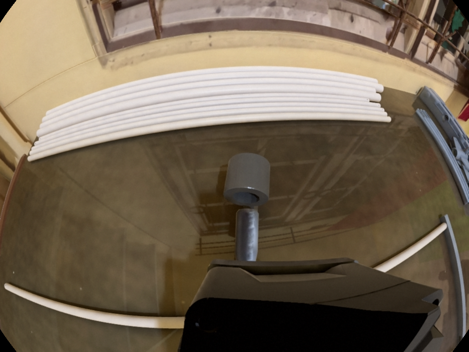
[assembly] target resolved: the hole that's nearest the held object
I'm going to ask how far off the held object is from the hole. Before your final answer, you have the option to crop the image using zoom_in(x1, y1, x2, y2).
zoom_in(180, 160, 300, 280)
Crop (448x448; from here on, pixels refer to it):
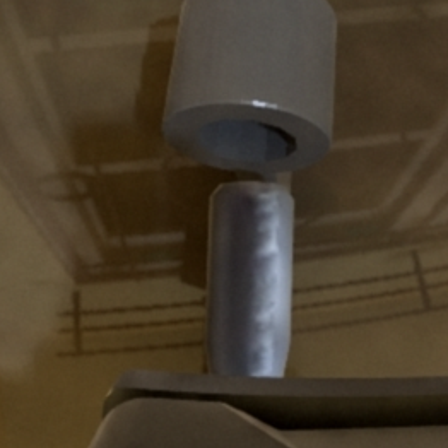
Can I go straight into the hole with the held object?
No. Swing the held object's back end 5° to the left and 13° toward the viewer, pivoting on its leading end. Shift the held object 2 mm to the left and 2 mm toward the viewer. Then slide it straight in.
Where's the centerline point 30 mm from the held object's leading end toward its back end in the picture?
(248, 334)
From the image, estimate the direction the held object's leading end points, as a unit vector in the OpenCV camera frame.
[0.03, -0.95, 0.30]
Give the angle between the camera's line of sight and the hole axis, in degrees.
66°
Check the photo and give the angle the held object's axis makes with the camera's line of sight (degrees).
83°
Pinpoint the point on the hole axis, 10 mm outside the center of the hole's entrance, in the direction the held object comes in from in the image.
(240, 187)
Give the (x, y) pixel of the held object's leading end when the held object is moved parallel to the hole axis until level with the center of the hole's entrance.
(256, 146)
